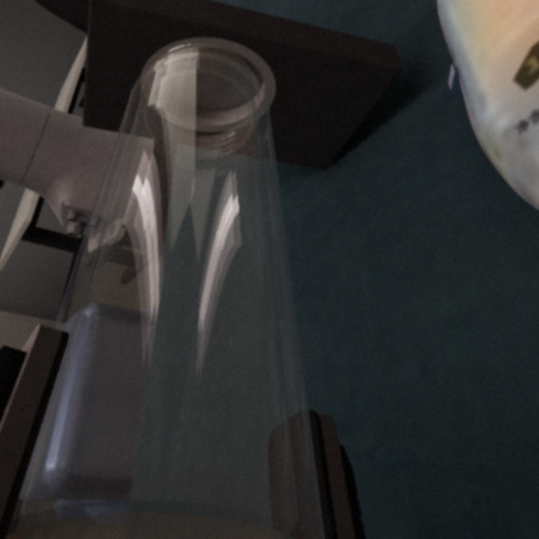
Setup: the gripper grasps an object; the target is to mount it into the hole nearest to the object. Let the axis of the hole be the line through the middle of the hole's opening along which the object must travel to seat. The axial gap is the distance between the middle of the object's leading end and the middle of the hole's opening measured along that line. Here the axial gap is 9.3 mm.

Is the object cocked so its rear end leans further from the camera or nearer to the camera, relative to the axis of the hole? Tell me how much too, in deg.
Nearer, 16°

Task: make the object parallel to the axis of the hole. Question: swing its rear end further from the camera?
Yes

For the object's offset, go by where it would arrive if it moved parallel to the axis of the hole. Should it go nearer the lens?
No

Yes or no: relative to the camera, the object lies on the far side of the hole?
No
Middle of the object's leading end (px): [201, 93]
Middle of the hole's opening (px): [208, 89]
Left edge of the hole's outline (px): [151, 84]
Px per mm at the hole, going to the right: 1.9
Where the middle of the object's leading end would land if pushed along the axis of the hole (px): [202, 80]
